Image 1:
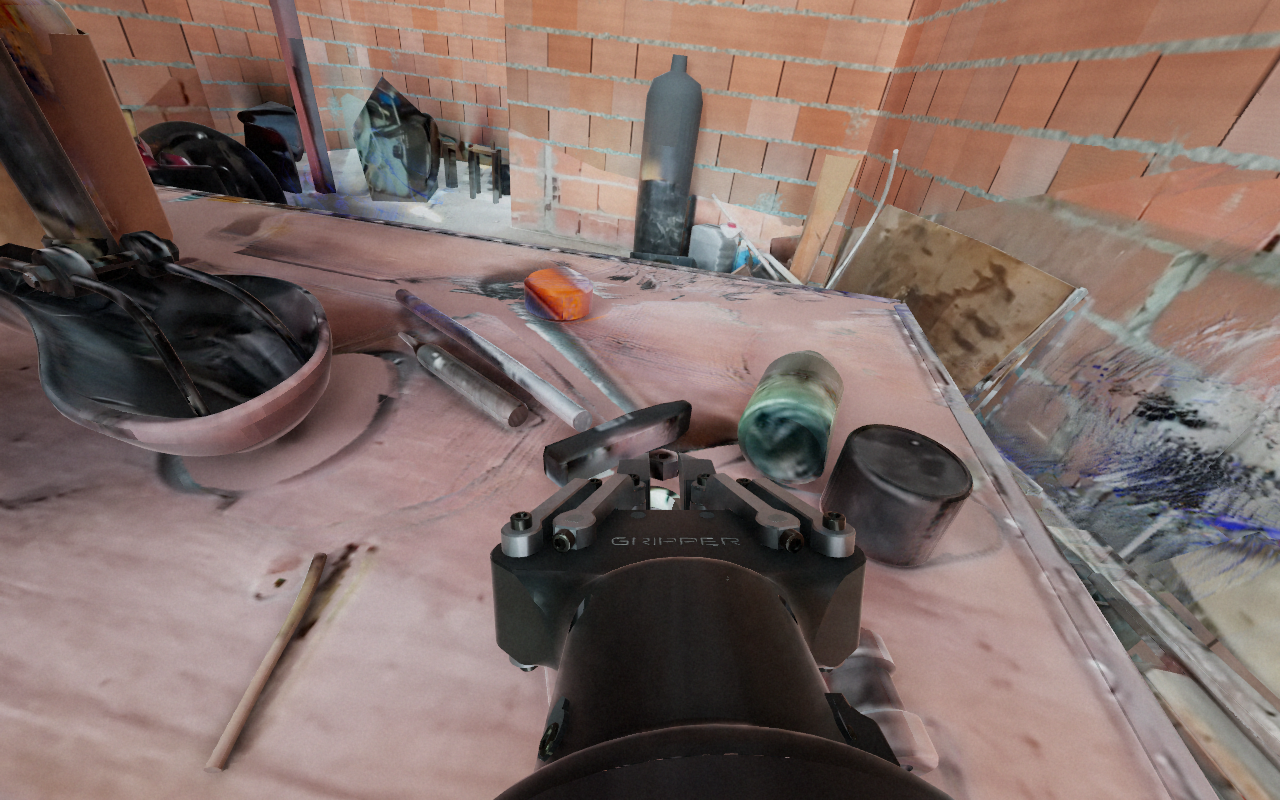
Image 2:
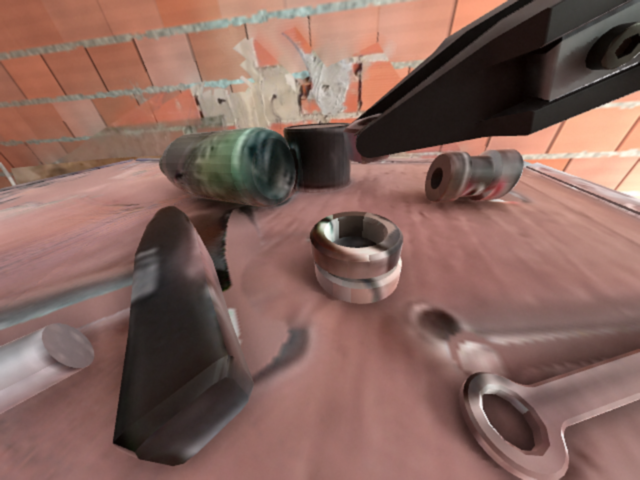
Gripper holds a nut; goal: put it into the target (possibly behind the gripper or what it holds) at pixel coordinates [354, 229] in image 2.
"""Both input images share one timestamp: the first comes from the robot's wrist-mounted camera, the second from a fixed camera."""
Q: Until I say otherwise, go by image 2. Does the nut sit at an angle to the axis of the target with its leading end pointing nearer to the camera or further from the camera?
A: Further
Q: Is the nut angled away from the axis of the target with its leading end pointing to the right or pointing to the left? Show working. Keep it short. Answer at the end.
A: Leading end at (372, 154)
10 mm back along its center line: (368, 121)
If it were straight, that would be at (375, 119)
The difference has a component of 6.6 px to the left
At about 3.45 px/mm, that's 6.6 / 3.45 = 1.9 mm
Its top leans asin(1.9 / 10) = 11° that way, so its leading end points to the right
=> Right
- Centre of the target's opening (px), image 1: (655, 509)
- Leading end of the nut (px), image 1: (662, 473)
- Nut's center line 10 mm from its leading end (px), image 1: (662, 455)
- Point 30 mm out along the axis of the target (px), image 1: (663, 465)
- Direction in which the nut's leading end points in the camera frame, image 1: [0.01, 0.93, 0.36]
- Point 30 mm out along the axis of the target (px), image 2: (358, 151)
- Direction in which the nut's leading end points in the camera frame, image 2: [0.28, 0.74, 0.62]
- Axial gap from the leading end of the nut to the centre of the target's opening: 28.9 mm
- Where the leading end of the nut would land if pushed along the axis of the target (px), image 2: (366, 230)
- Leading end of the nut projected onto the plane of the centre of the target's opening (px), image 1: (654, 515)
